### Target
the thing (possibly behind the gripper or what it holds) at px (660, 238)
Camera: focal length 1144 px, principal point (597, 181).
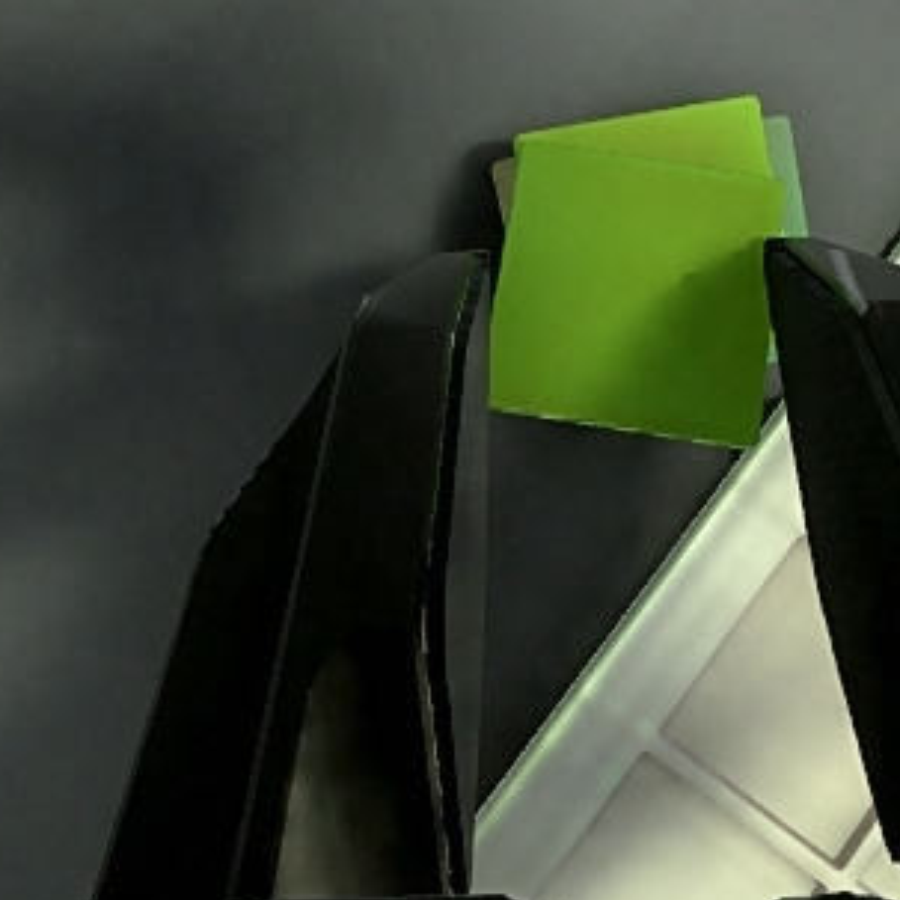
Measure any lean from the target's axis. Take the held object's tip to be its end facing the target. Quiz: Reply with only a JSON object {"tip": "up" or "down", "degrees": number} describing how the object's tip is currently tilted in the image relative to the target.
{"tip": "down", "degrees": 16}

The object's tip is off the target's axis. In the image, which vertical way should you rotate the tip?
Up

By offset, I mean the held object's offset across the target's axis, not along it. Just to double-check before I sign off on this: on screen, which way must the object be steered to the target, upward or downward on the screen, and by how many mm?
Upward, 5 mm

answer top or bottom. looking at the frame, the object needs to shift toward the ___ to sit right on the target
top

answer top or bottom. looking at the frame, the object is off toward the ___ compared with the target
bottom

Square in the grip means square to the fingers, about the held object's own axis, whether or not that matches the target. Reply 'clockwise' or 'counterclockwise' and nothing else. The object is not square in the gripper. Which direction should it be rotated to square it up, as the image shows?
counterclockwise

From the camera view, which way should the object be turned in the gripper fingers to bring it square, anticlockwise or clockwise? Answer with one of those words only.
anticlockwise

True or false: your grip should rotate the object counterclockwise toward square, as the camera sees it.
True

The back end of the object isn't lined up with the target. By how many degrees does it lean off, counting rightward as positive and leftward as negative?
-6°

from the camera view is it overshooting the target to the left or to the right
to the left

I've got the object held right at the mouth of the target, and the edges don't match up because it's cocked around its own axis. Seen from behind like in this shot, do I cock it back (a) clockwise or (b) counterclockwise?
b

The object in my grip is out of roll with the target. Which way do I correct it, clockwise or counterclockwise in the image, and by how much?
Counterclockwise, by 21°.
